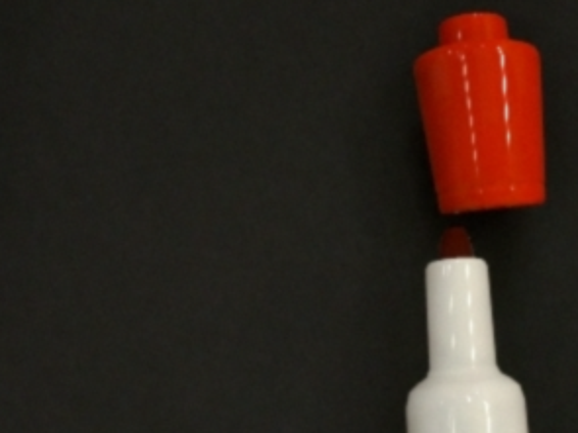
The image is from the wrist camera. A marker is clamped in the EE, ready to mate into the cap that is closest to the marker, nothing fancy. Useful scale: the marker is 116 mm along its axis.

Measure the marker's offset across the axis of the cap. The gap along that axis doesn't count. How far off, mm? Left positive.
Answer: 5.9 mm

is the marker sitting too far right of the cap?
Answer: no

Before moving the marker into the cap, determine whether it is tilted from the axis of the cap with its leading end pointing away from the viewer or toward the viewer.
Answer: away

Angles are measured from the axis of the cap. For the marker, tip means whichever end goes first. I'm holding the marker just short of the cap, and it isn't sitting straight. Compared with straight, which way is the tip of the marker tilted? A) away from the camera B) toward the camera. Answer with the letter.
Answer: A

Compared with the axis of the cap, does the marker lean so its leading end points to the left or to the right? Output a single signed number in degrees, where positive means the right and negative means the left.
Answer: 3

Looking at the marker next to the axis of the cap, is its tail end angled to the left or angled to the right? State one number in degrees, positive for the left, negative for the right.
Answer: 3

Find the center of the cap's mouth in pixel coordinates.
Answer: (492, 208)

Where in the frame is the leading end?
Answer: (453, 228)

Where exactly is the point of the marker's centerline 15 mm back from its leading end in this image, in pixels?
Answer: (460, 330)

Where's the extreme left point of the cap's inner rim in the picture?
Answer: (446, 213)

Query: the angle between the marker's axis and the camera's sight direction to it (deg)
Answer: 78

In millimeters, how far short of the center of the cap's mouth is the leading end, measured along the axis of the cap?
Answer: 2.4 mm

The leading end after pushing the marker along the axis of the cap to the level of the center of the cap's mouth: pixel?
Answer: (452, 212)

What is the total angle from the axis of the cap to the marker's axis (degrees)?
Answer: 13
